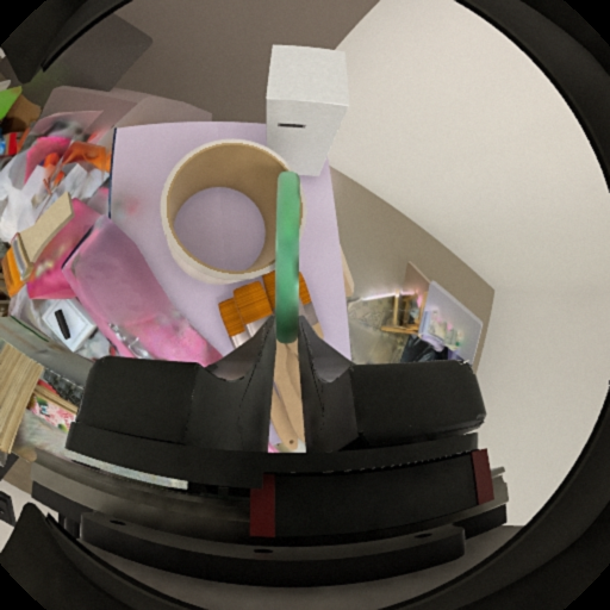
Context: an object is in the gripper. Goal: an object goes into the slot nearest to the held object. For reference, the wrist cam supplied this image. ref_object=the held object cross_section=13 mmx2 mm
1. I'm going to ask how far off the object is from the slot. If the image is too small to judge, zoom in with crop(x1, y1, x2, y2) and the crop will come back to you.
crop(190, 100, 370, 280)
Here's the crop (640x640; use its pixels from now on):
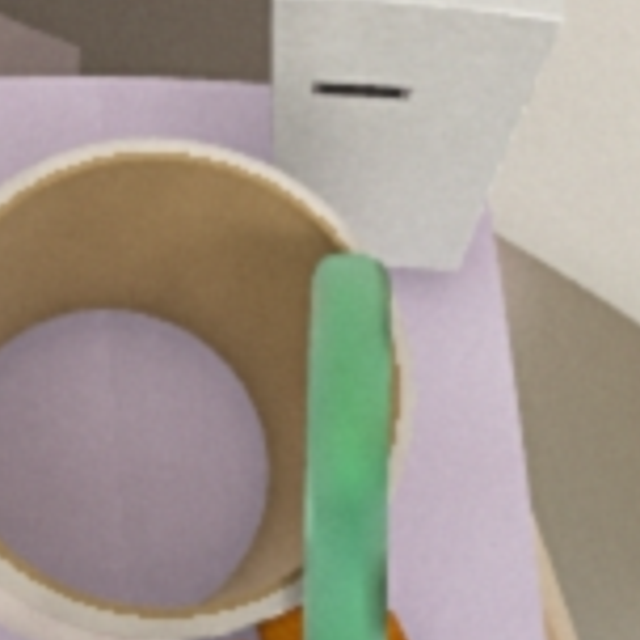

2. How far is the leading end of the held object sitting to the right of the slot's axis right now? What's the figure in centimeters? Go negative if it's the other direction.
-0.04

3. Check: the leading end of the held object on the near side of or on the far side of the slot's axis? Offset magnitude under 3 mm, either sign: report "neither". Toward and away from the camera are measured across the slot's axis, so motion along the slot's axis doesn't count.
neither

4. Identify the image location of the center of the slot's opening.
[361, 90]

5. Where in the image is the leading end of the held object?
[351, 255]

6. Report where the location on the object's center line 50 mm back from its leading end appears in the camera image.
[345, 550]

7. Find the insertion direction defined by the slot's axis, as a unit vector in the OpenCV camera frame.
[0.02, -1.00, -0.04]

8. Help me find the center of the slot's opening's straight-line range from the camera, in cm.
18.5 cm

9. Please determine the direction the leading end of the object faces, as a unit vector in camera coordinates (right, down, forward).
[0.01, -1.00, -0.06]

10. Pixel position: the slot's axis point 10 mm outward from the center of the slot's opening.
[359, 135]

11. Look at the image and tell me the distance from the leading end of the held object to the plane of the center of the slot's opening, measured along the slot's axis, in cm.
3.43 cm

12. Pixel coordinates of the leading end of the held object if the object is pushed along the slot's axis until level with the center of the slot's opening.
[358, 90]
